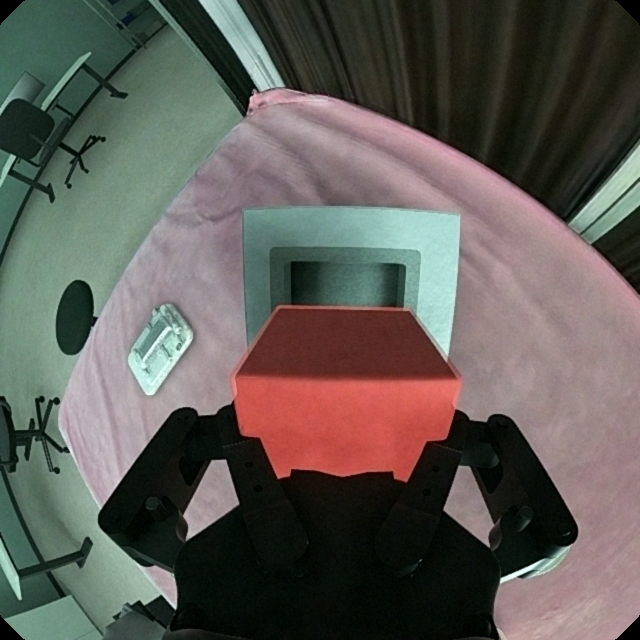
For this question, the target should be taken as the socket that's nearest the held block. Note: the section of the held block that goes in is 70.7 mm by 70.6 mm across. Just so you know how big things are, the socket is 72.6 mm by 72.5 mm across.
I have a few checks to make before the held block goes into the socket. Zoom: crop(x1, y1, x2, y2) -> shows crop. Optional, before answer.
crop(210, 150, 570, 510)
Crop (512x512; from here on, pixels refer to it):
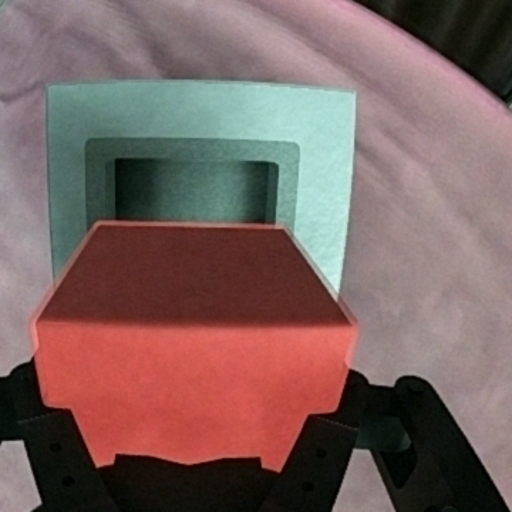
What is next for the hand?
Tilt the held block's back end 4° towards the camera, pivoting on its leading end. Shift the held block 19 mm towards the camera. Then push it straight in.
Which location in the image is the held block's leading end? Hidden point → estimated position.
[189, 309]
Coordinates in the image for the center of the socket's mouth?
[190, 244]
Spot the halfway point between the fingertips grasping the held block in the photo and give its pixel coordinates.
[189, 324]
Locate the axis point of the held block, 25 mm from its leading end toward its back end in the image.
[188, 345]
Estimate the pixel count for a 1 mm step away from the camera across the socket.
2.3
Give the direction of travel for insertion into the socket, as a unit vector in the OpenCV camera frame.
[0.08, -0.26, 0.96]
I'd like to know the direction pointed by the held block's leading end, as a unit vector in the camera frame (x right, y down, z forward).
[0.07, -0.33, 0.94]
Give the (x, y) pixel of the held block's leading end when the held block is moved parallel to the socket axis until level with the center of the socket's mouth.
[189, 285]
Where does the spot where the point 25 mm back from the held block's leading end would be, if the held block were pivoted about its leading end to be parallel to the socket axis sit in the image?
[188, 340]
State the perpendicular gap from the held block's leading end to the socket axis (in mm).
19
